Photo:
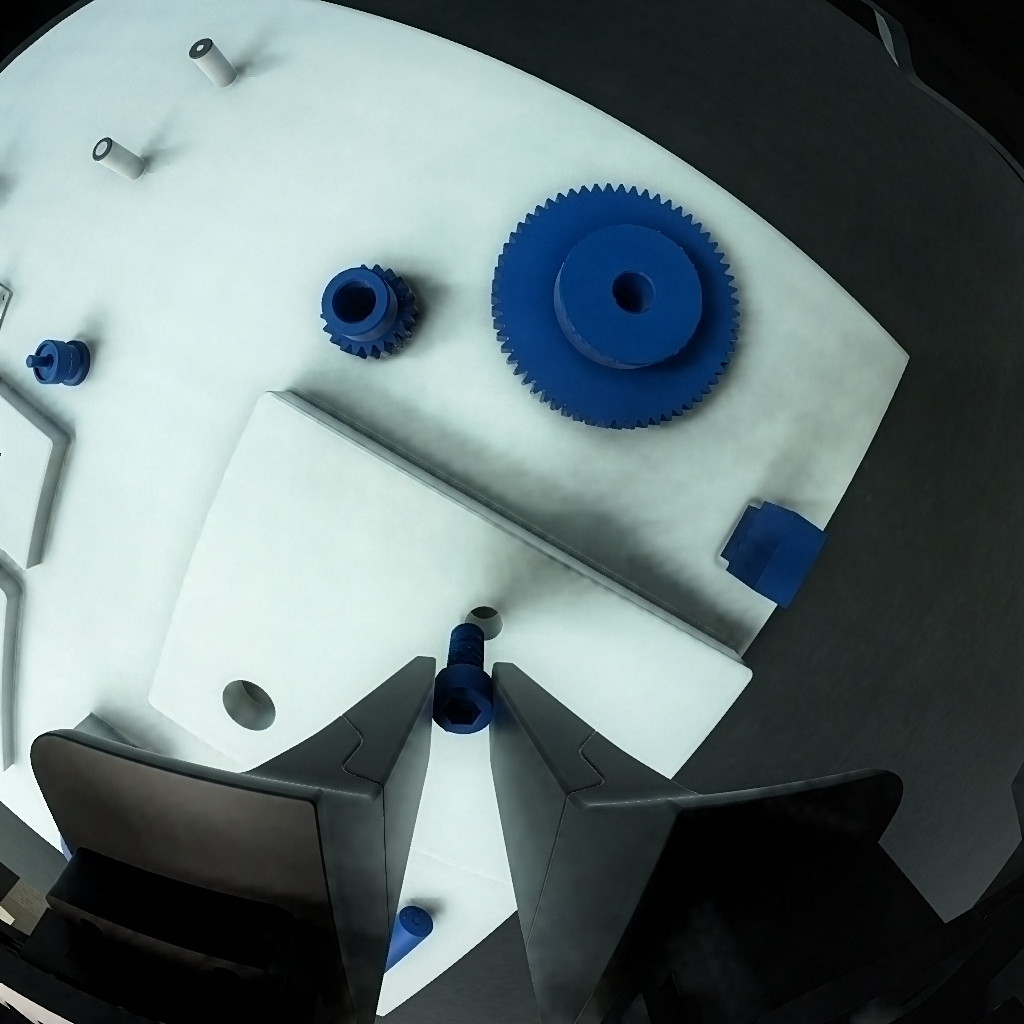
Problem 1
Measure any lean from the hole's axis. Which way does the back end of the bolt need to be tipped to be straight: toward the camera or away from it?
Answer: The back end needs to be tipped toward the camera.
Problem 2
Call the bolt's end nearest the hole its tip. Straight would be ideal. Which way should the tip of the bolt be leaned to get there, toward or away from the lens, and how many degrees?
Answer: Away from the lens, 7.7°
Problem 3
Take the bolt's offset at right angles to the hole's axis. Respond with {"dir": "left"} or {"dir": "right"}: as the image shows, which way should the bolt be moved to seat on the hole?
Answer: {"dir": "right"}
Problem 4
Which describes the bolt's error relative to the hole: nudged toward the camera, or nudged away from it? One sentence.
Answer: It's nudged away from the camera.
